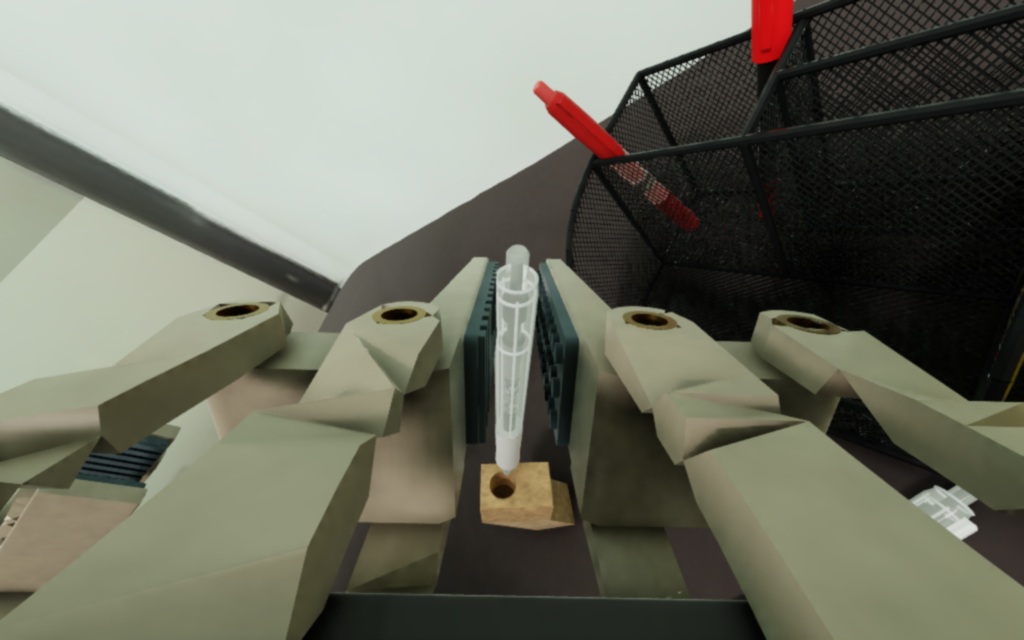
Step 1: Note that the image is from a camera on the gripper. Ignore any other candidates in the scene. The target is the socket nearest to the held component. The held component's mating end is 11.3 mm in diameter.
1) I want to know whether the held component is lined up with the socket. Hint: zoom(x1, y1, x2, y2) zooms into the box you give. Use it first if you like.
zoom(450, 410, 560, 520)
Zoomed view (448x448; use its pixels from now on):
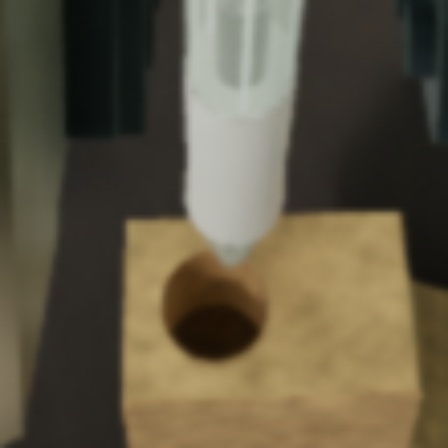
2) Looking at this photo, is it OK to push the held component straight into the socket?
No. Swing the held component's rear end 4° away from the camera, pivoting on its leading end. Move the held component 2.2 mm left and 6.5 mm toward the camera. Then push it straight in.
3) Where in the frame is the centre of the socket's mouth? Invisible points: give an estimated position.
[215, 304]
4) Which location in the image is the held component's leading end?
[231, 249]
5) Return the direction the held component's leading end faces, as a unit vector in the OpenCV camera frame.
[-0.03, 0.66, 0.75]
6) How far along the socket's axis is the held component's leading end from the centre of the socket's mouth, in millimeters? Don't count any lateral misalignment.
1.0 mm
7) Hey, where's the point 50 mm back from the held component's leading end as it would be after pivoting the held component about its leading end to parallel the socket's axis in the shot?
[232, 55]
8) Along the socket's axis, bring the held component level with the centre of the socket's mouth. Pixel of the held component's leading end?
[231, 252]
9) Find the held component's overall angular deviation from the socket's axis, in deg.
4°
